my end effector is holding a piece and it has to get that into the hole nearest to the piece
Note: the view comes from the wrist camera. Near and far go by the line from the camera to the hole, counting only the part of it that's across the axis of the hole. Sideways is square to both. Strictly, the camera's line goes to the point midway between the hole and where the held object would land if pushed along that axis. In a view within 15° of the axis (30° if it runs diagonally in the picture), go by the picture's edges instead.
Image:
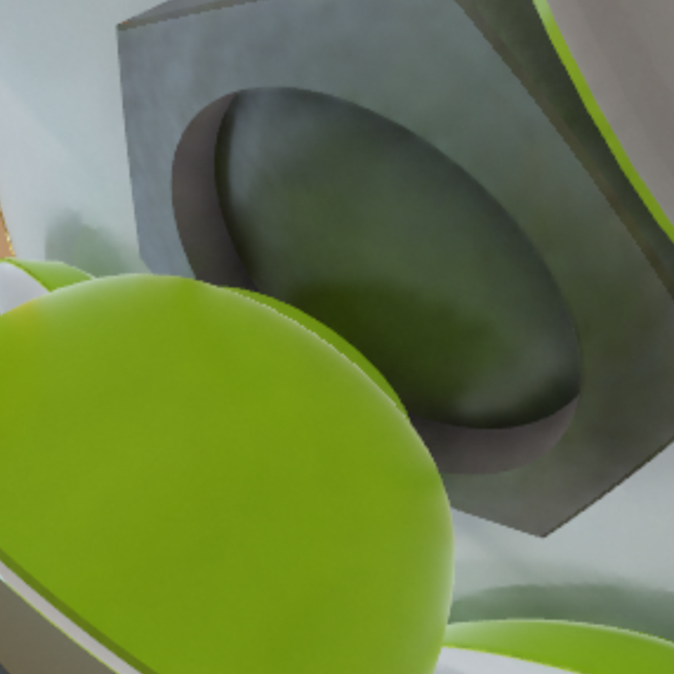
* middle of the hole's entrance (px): (345, 313)
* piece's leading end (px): (284, 397)
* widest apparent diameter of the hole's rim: 487 px
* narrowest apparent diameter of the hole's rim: 284 px
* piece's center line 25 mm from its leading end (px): (217, 484)
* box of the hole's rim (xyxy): [170, 86, 580, 474]
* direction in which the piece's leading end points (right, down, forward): [0.49, -0.50, 0.71]
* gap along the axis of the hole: 7 mm
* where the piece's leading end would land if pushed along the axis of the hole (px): (303, 376)
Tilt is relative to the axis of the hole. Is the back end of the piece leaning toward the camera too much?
Yes
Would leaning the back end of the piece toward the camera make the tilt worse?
Yes
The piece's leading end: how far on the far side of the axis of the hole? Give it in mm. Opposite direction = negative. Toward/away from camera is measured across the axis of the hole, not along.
31
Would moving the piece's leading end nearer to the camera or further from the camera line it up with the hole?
nearer
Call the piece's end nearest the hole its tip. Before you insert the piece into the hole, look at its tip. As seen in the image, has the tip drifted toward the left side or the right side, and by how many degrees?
The left side, 5 degrees
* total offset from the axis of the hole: 31 mm
